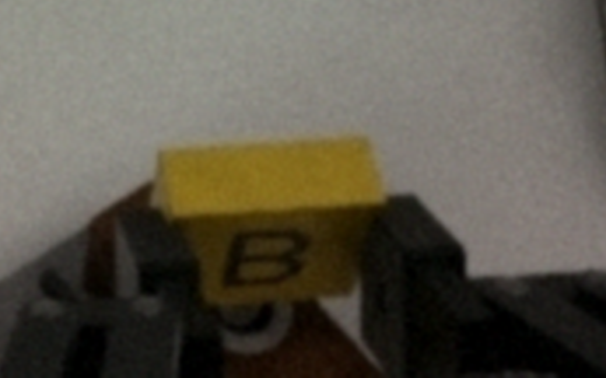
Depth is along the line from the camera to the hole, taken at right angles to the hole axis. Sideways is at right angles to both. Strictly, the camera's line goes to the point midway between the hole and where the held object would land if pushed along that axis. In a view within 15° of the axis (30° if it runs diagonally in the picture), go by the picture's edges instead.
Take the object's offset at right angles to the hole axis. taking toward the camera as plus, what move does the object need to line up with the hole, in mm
-1.8 mm
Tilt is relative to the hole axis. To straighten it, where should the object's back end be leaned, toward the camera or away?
It should be leaned away from the camera.
